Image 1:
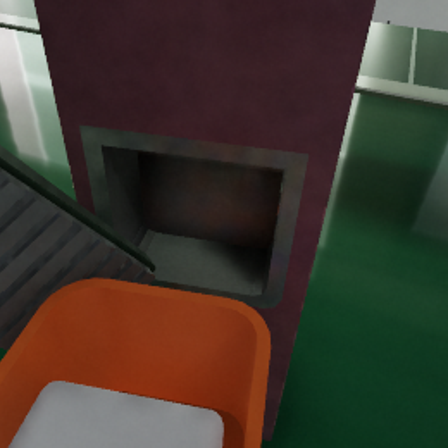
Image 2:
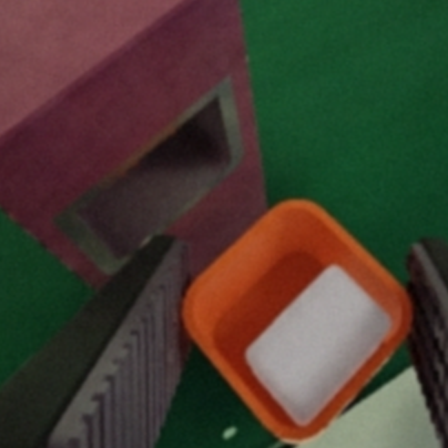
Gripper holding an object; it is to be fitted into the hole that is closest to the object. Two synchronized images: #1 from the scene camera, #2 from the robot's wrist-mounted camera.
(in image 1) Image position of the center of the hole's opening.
[191, 229]
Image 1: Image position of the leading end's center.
[171, 350]
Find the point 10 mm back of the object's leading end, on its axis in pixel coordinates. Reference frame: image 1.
[153, 406]
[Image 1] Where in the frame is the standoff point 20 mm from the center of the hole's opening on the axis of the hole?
[159, 306]
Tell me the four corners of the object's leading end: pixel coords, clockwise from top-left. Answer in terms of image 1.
[81, 274], [256, 302], [244, 410], [110, 385]
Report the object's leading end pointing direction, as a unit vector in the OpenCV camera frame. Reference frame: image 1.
[0.16, -0.57, 0.81]
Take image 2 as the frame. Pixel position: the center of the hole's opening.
[165, 184]
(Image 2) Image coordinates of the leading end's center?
[241, 264]
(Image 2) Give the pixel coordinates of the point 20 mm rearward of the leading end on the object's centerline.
[310, 339]
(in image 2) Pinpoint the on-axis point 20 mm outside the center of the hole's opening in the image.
[229, 254]
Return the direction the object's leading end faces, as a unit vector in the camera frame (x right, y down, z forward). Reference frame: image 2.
[-0.68, -0.61, 0.41]
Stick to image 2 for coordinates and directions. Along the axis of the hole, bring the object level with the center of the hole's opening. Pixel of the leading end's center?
[180, 197]
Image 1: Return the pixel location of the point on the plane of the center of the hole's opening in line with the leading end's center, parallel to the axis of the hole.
[199, 268]
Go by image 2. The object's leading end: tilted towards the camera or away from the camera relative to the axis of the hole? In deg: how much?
0°
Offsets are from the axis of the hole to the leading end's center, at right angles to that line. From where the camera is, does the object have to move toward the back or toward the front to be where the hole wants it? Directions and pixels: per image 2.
front
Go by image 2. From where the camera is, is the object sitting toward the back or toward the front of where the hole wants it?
back
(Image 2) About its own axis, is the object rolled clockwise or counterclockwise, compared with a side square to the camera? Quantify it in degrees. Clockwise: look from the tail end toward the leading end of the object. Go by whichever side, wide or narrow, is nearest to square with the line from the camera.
6° clockwise
